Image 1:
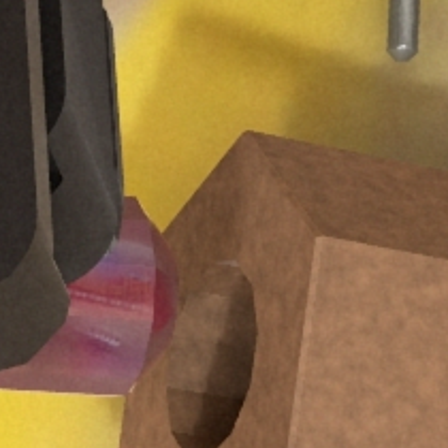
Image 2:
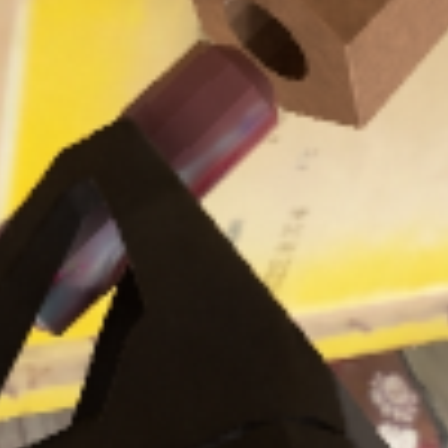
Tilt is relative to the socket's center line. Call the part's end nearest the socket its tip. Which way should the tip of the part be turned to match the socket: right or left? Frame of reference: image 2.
Left
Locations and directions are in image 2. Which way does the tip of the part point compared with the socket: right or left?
Right
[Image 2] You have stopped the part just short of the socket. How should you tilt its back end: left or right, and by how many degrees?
Right, 2°
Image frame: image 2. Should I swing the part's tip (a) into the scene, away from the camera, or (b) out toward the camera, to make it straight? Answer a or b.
a
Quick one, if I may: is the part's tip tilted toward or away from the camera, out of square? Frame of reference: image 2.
Toward
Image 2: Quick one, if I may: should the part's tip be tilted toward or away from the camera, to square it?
Away
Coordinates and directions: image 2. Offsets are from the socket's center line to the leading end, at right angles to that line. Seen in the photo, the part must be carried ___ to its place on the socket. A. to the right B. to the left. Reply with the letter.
B
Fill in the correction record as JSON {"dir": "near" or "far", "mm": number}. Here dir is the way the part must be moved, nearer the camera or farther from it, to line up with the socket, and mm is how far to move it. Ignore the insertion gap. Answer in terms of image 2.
{"dir": "far", "mm": 7.3}
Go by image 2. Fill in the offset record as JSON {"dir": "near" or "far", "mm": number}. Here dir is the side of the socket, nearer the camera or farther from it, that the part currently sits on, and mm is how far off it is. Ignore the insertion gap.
{"dir": "near", "mm": 7.3}
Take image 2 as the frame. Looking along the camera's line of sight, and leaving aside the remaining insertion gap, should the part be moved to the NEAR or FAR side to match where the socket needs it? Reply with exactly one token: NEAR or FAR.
FAR
